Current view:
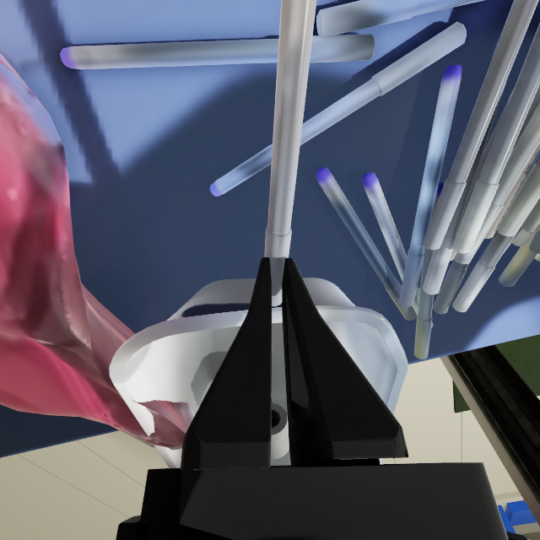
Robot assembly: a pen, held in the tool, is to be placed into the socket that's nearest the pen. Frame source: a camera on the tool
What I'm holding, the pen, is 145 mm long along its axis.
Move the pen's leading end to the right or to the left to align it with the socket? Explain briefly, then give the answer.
Leading end at (272, 301), socket at (271, 418)
Gap along the axis ≈ 109.2 mm
Pushed straight in, it lands at (287, 419)
Its miss has a component of 16.2 px to the right
Scale that way ≈ 1.43 px/mm
Offset = 16.2 / 1.43 = 11.3 mm
Answer: left

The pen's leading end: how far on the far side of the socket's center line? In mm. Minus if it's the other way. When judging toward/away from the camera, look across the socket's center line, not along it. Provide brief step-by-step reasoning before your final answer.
Leading end at (272, 301), socket at (271, 418)
Gap along the axis ≈ 109.2 mm
Pushed straight in, it lands at (287, 419)
Its miss has a component of 4.2 px nearer to the camera
Scale that way ≈ 1.38 px/mm
Offset = 4.2 / 1.38 = 3.0 mm
Answer: -3.0

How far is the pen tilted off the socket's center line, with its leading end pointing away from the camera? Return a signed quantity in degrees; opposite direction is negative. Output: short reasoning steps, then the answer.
Leading end at (272, 301)
50 mm back along its center line: (280, 212)
If it were straight, that would be at (260, 207)
The difference has a component of 6.2 px nearer to the camera
At about 1.07 px/mm, that's 6.2 / 1.07 = 5.8 mm
Its tail end leans asin(5.8 / 50) = 7° that way, so its leading end points further from the camera
Answer: 7

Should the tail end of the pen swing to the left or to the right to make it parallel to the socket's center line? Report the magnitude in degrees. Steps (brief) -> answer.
Leading end at (272, 301)
50 mm back along its center line: (280, 212)
If it were straight, that would be at (260, 207)
The difference has a component of 17.8 px to the right
At about 2.52 px/mm, that's 17.8 / 2.52 = 7.1 mm
Its tail end leans asin(7.1 / 50) = 8° that way, so its leading end points to the left
Answer: left, 8 deg
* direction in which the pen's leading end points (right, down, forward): [-0.05, 0.76, 0.65]
